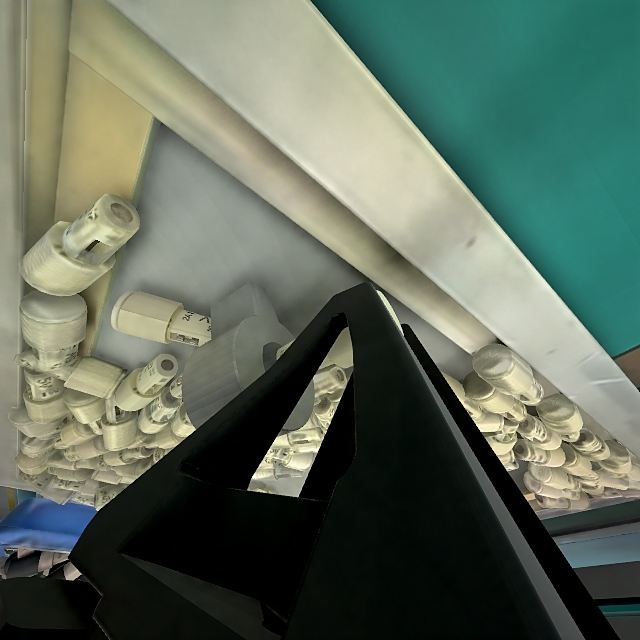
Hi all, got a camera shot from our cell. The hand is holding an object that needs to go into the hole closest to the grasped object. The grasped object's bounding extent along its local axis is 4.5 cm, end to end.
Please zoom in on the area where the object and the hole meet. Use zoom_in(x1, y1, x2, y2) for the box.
zoom_in(230, 240, 430, 440)
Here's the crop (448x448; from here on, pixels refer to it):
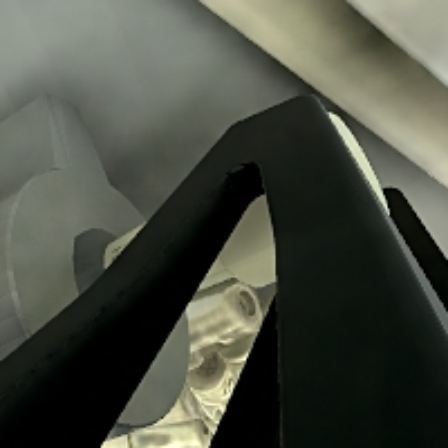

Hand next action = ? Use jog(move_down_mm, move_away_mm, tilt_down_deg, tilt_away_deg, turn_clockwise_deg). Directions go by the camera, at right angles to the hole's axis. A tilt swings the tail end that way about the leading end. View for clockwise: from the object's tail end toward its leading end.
jog(-0.1, -0.4, 0, 3, 0)

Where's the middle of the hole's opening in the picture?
(114,286)

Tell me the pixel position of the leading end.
(126,281)

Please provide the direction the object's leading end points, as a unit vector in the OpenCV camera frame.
[-0.80, 0.44, 0.41]

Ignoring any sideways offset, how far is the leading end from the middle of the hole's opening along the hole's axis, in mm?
2.4 mm

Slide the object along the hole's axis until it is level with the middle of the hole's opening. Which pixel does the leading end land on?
(115,286)
